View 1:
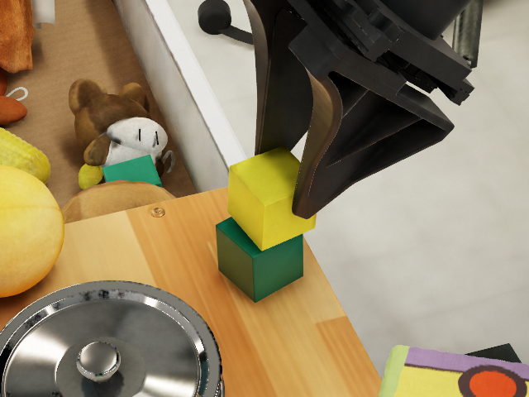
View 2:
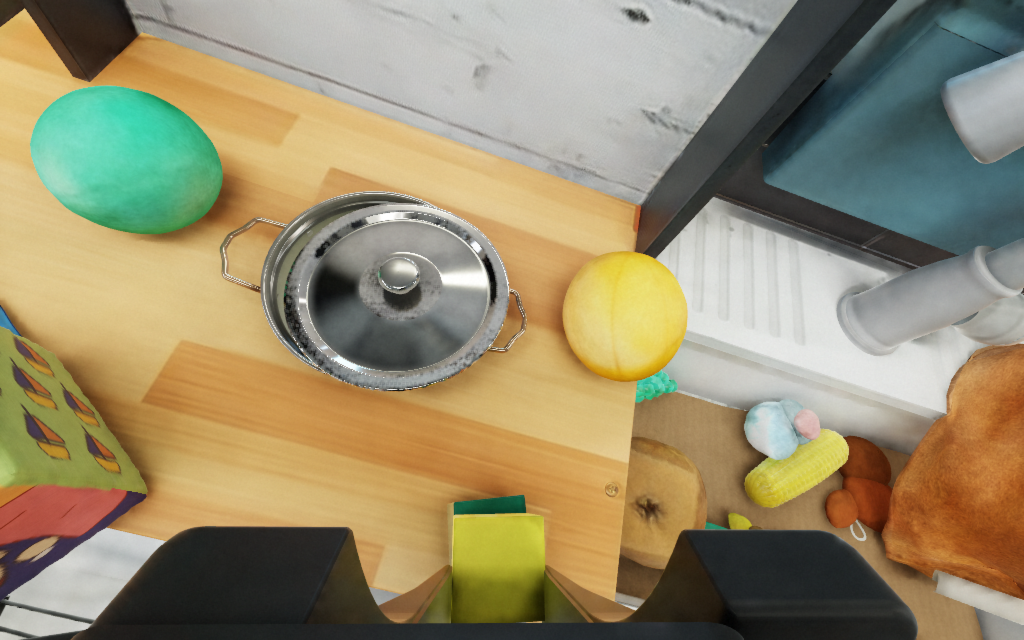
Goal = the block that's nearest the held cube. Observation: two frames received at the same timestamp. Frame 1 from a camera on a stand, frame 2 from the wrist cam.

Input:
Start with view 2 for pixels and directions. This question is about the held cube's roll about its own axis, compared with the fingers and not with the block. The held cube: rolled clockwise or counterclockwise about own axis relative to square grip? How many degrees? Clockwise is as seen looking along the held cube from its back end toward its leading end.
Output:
1° counterclockwise

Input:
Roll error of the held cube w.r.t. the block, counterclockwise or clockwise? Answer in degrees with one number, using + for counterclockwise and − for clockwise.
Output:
-4

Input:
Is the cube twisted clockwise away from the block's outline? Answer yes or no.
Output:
Yes

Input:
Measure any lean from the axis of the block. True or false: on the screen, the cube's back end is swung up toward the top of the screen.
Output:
False

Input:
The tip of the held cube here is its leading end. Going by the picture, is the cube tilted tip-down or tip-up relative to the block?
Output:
tip-up

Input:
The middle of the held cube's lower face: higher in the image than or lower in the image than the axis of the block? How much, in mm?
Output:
6.1 mm lower

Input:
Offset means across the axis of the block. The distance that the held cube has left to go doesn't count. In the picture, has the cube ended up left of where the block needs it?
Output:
Yes

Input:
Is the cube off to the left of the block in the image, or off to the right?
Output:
It's off to the left.
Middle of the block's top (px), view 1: [258, 227]
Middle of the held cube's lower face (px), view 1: [271, 220]
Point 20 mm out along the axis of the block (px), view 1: [257, 194]
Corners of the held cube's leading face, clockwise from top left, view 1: [226, 211], [280, 189], [315, 228], [261, 252]
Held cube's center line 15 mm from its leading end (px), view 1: [272, 196]
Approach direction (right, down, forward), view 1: [0.02, 0.76, 0.65]
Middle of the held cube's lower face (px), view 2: [491, 556]
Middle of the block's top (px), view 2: [493, 538]
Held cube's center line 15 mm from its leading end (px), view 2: [495, 562]
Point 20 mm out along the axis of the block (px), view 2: [503, 541]
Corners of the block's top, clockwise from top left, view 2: [453, 501], [525, 494], [533, 576], [456, 587]
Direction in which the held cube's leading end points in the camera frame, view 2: [-0.14, 0.38, 0.92]
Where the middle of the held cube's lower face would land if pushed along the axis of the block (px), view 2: [490, 556]
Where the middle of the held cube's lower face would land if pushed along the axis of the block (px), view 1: [271, 223]

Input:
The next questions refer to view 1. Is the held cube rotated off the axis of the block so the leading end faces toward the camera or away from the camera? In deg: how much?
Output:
3° away

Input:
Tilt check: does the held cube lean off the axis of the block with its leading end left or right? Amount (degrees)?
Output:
4° left

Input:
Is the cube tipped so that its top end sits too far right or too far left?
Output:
right

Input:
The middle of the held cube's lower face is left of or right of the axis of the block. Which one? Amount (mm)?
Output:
5.7 mm right

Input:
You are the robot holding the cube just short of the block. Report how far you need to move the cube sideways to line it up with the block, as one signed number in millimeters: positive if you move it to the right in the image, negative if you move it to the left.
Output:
-5.7 mm
